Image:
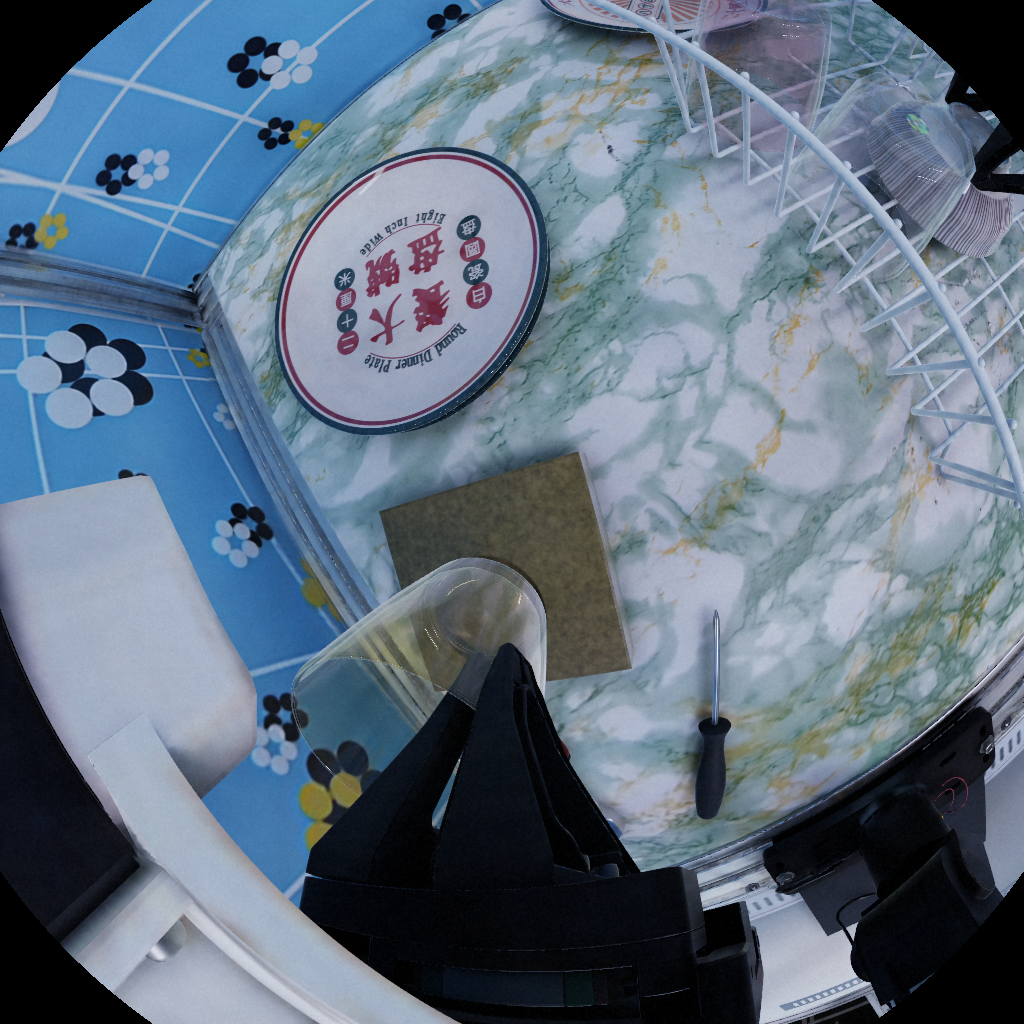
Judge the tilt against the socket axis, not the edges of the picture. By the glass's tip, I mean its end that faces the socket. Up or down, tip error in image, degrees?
Up 11°
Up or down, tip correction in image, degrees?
Down 11°
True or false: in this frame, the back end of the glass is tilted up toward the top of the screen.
False
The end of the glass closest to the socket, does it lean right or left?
It leans left.
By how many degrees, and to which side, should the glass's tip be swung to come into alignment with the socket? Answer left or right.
4 degrees, right
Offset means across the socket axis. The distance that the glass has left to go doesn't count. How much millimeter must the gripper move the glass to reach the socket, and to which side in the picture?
9.4 mm to the left
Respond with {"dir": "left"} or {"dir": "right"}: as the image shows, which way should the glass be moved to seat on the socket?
{"dir": "left"}
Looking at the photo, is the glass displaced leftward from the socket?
No
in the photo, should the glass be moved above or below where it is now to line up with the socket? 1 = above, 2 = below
2
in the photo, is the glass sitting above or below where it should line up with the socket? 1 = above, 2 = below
1
